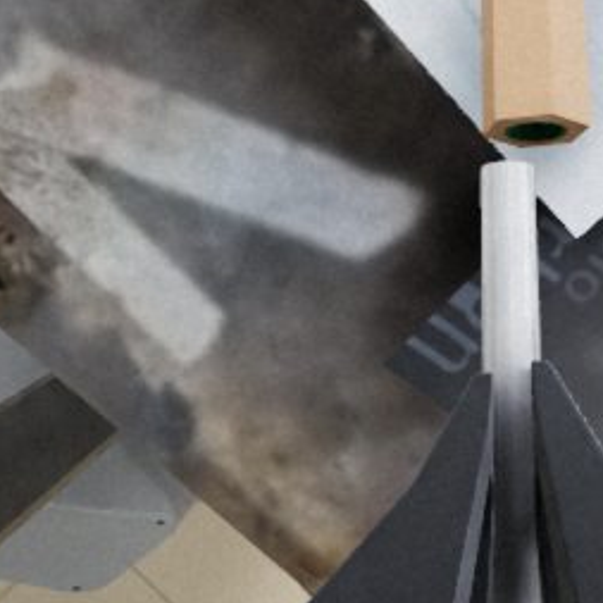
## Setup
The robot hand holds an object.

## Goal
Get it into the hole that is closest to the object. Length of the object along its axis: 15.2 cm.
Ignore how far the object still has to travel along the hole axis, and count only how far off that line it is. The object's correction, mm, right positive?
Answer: 5.6 mm

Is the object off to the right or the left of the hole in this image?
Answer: The left

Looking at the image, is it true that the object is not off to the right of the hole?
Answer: Yes
